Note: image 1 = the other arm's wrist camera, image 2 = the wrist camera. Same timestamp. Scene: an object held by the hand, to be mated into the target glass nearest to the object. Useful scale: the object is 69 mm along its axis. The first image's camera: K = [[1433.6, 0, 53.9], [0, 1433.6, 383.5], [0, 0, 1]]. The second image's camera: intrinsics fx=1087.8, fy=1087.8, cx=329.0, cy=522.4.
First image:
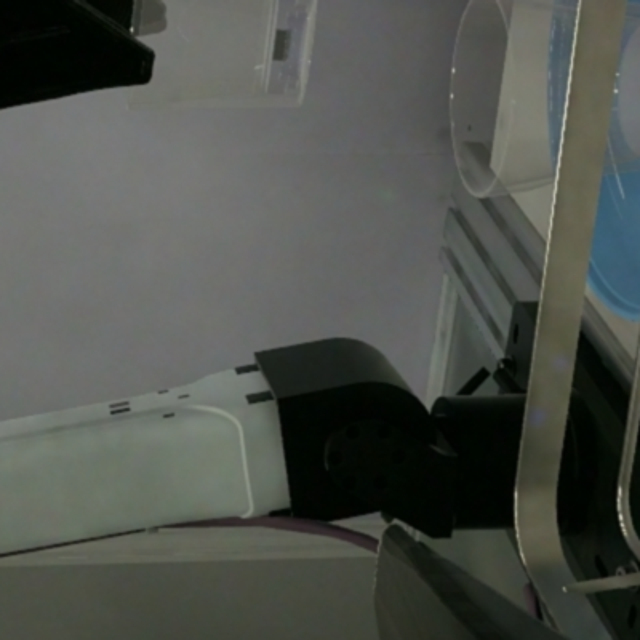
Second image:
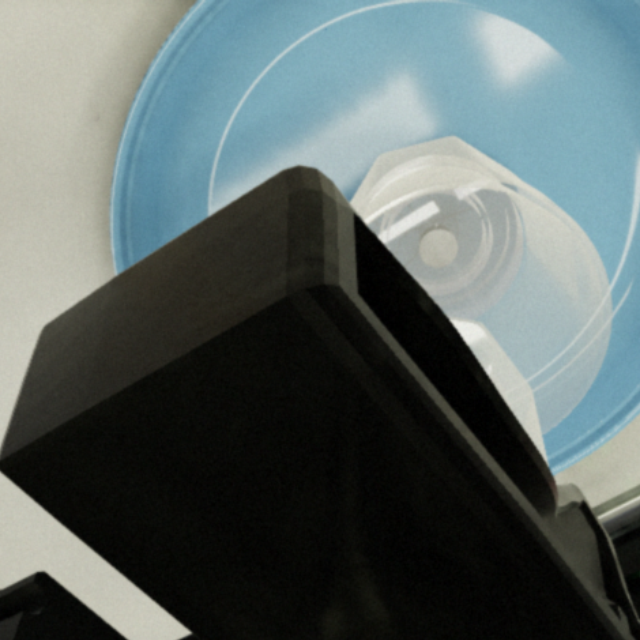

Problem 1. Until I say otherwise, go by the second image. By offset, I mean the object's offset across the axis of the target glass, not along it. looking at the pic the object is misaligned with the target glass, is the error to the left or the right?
to the left

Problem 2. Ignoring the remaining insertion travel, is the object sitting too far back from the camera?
No.

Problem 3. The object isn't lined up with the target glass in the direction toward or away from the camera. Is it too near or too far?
Too near

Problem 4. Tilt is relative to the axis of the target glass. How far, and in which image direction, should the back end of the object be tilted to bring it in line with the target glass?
10° to the right
